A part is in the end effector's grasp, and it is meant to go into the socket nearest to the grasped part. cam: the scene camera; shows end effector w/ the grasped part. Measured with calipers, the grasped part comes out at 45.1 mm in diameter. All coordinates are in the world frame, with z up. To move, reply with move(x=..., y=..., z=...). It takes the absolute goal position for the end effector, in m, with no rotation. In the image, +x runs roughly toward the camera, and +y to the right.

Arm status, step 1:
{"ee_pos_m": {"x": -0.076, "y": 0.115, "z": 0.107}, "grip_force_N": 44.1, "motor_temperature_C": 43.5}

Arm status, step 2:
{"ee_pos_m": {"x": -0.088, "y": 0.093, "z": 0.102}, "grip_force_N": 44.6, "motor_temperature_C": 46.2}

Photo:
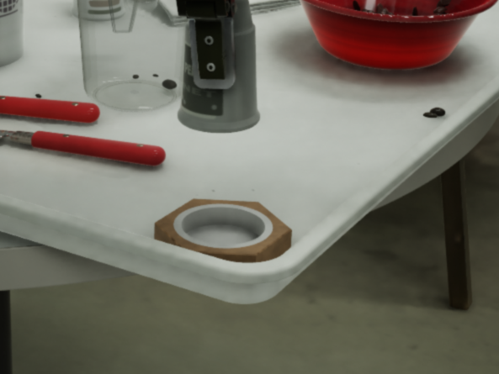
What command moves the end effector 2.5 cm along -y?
move(x=-0.088, y=0.068, z=0.102)
